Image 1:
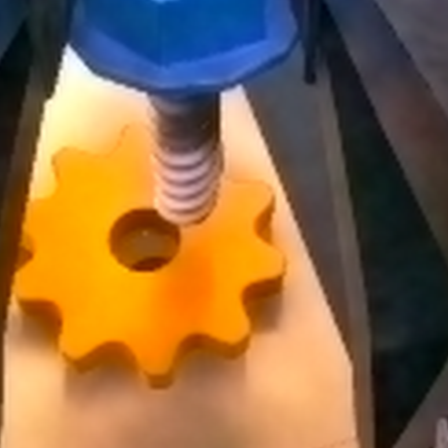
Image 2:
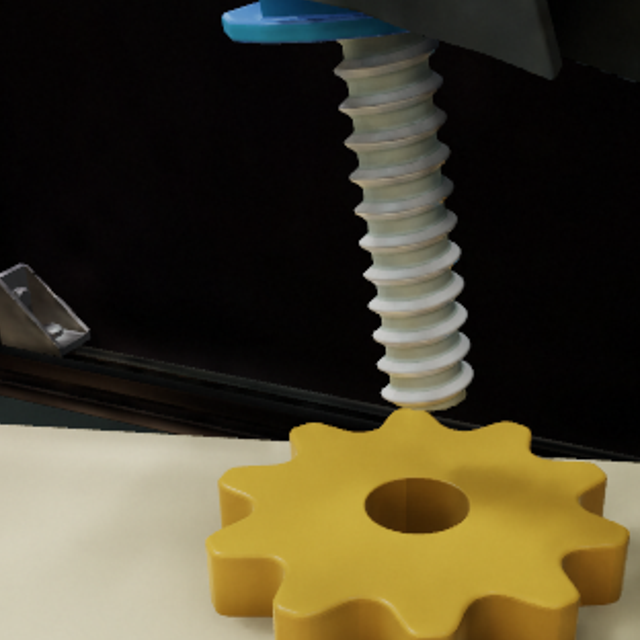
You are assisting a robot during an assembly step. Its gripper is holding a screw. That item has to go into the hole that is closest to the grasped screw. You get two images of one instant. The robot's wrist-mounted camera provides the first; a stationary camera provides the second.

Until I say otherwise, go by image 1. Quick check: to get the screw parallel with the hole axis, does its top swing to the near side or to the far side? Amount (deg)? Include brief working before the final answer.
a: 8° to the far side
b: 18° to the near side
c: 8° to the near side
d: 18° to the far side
Leading end at [187, 201]
30 mm back along its center line: [184, 86]
If it were straight, that would be at [183, 107]
The difference has a component of 22.8 px to the far side
At about 5.4 px/mm, that's 22.8 / 5.4 = 4.2 mm
Its top leans asin(4.2 / 30) = 8° that way, so its leading end points to the near side
Answer: c

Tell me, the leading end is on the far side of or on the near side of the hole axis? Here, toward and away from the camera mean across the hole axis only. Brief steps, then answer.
Image 1: leading end at [187, 201], hole at [144, 239]
Image 2: leading end at [424, 398], hole at [417, 504]
Let g be the gap along the axis, d the offset away from image 1's camera, and s the offset to the right in image 1
s ≈ 8.4 mm
In image 1 it looks 5.7 mm out along the axis: 0.43 g + 0.9 d - 0.05 s = 5.7
In image 2 it looks 13.8 mm out along the axis: 0.84 g + 0.14 d + 0.52 s = 13.8
Solving: g = 11.0 mm, d = 1.6 mm
Answer: far side

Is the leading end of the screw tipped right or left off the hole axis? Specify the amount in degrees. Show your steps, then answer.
Leading end at [187, 201]
30 mm back along its center line: [184, 86]
If it were straight, that would be at [183, 107]
The difference has a component of 2.8 px right
At about 6.64 px/mm, that's 2.8 / 6.64 = 0.4 mm
Its top leans asin(0.4 / 30) = 1° that way, so its leading end points left
Answer: left, 1°
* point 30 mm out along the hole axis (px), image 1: [133, 159]
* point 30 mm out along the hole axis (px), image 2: [420, 284]
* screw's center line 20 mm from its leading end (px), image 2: [405, 249]
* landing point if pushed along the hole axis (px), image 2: [422, 470]
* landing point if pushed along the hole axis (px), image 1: [188, 228]

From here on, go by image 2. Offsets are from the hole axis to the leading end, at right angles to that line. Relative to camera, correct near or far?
Near

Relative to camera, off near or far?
Far

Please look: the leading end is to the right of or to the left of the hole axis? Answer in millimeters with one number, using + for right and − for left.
0.6

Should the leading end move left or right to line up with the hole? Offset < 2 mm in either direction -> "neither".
neither
